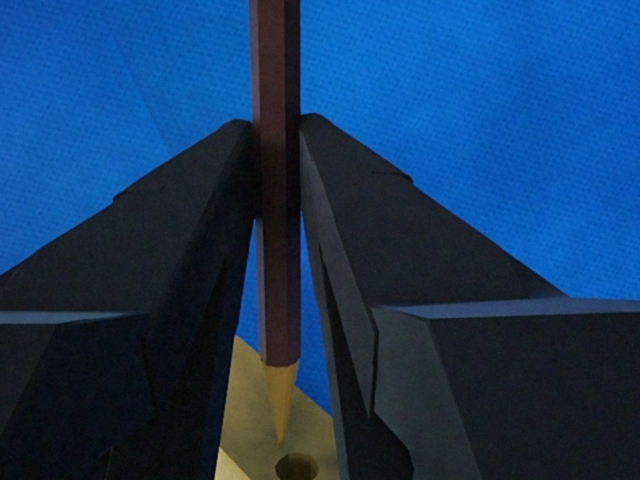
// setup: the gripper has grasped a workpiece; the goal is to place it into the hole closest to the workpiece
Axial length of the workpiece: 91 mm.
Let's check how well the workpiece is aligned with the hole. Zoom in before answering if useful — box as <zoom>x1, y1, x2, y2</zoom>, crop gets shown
<zoom>190, 270, 400, 480</zoom>
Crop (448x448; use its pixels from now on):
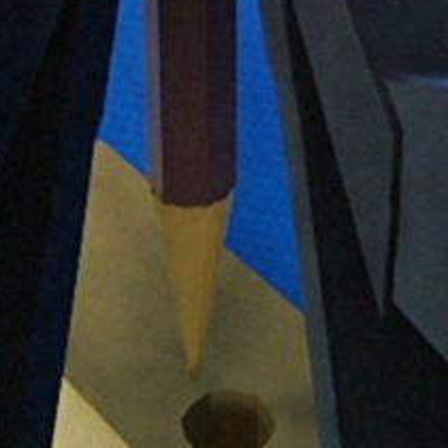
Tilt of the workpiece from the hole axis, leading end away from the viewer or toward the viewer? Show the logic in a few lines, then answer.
If it were straight, the workpiece would be seen about 44° from end-on
It's seen about 49° from end-on
Its rear end leans 49 - 44 = 5° away from the viewer, so its leading end points toward the viewer
=> Toward
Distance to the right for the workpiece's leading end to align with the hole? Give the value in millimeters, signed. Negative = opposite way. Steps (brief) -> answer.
Leading end at (194, 381), hole at (228, 424)
Gap along the axis ≈ 2.9 mm
Pushed straight in, it lands at (195, 405)
Its miss has a component of 32.5 px to the left
Scale that way ≈ 11.79 px/mm
Offset = 32.5 / 11.79 = 2.8 mm
=> 2.8
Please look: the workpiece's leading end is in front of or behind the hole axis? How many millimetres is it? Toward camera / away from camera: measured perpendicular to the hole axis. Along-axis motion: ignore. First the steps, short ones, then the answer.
Leading end at (194, 381), hole at (228, 424)
Gap along the axis ≈ 2.9 mm
Pushed straight in, it lands at (195, 405)
Its miss has a component of 19.9 px away from the viewer
Scale that way ≈ 8.94 px/mm
Offset = 19.9 / 8.94 = 2.2 mm
=> Behind, 2.2 mm
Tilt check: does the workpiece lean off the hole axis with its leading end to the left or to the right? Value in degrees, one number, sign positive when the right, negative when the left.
0
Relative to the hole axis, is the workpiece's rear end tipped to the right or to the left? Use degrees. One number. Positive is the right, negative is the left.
0
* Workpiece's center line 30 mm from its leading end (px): (190, 74)
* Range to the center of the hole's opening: 14.5 cm
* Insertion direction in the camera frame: [-0.01, 0.86, 0.51]
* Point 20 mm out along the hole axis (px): (226, 242)
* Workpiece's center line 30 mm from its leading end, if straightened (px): (187, 93)
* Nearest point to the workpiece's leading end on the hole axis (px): (228, 399)
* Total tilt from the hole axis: 5 degrees
